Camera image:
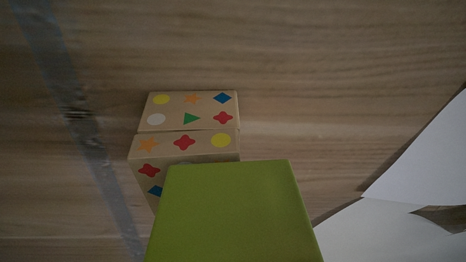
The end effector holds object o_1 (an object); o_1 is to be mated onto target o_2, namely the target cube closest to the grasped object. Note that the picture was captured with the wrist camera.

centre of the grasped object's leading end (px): (231, 202)
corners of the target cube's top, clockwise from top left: (124, 159), (240, 152), (242, 211), (153, 217)
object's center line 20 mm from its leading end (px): (232, 236)
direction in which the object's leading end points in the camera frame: [-0.03, -0.53, 0.85]
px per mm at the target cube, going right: 1.8
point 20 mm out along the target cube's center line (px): (188, 223)
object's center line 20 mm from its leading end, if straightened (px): (233, 240)
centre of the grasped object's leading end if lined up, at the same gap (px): (190, 204)
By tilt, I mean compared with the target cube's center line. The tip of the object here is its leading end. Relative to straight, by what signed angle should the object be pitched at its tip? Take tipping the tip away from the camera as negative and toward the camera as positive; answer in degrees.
+11°
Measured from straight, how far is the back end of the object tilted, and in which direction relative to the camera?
11°, toward the camera
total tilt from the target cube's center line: 11°
